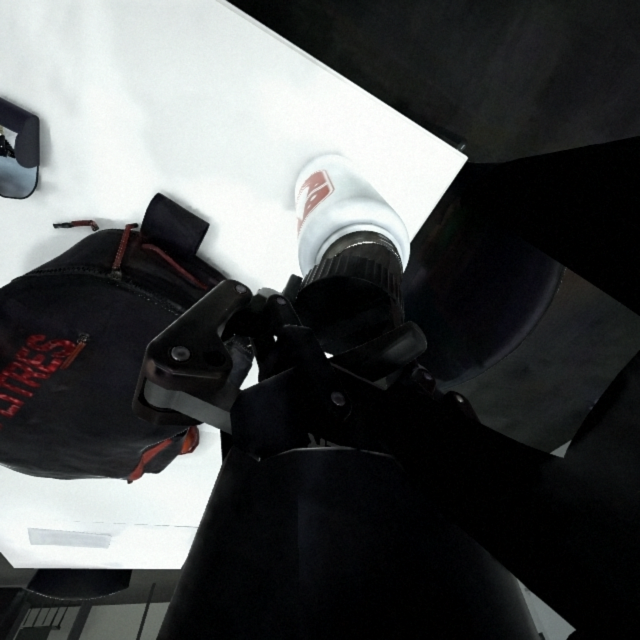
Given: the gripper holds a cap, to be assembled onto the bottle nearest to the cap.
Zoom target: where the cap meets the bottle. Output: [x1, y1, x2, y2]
[210, 170, 440, 400]
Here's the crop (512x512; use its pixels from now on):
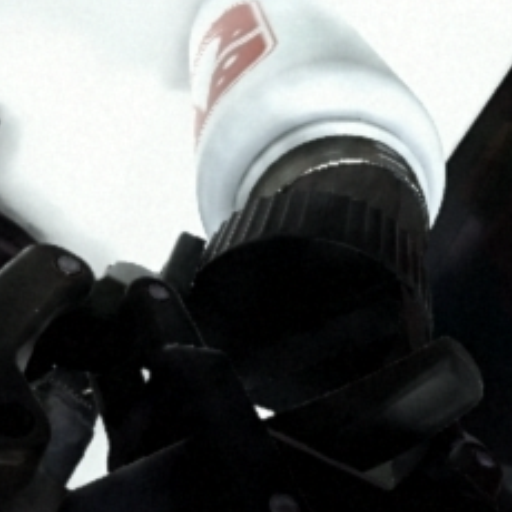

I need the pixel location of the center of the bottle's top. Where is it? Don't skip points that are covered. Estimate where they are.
[341, 244]

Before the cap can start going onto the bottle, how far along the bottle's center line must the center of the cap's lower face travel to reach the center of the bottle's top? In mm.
16 mm

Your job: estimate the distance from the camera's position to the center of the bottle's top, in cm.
20.1 cm

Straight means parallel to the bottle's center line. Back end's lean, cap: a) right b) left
b

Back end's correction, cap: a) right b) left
a

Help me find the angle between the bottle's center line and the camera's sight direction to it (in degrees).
33.3

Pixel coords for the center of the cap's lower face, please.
[312, 288]

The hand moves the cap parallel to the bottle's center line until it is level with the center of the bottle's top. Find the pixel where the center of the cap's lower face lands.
[304, 260]

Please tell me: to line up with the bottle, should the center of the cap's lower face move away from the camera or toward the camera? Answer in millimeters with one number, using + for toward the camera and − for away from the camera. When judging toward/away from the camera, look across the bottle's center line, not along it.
1

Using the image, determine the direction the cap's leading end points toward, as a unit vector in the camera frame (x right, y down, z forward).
[0.19, -0.68, 0.71]
